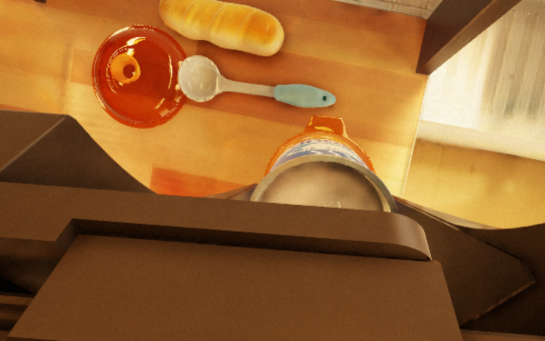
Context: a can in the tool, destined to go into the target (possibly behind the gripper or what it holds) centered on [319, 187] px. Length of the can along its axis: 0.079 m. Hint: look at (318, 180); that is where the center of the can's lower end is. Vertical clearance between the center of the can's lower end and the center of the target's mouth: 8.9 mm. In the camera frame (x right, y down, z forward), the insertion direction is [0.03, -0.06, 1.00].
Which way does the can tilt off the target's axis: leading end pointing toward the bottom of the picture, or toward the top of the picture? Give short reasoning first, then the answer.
Leading end at (318, 180)
30 mm back along its center line: (319, 194)
If it were straight, that would be at (319, 184)
The difference has a component of 10.0 px toward the bottom of the picture
At about 1.65 px/mm, that's 10.0 / 1.65 = 6.1 mm
Its rear end leans asin(6.1 / 30) = 12° that way, so its leading end points toward the top of the picture
So: up
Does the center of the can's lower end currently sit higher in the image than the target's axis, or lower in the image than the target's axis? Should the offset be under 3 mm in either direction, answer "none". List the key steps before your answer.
Leading end at (318, 180), target at (319, 187)
Gap along the axis ≈ 8.9 mm
Pushed straight in, it lands at (318, 179)
Its miss has a component of 7.3 px toward the top of the picture
Scale that way ≈ 1.35 px/mm
Offset = 7.3 / 1.35 = 5.4 mm
So: higher
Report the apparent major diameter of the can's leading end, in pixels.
92 px
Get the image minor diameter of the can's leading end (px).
88 px
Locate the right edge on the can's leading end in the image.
(364, 180)
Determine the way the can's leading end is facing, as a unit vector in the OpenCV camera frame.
[0.04, -0.27, 0.96]
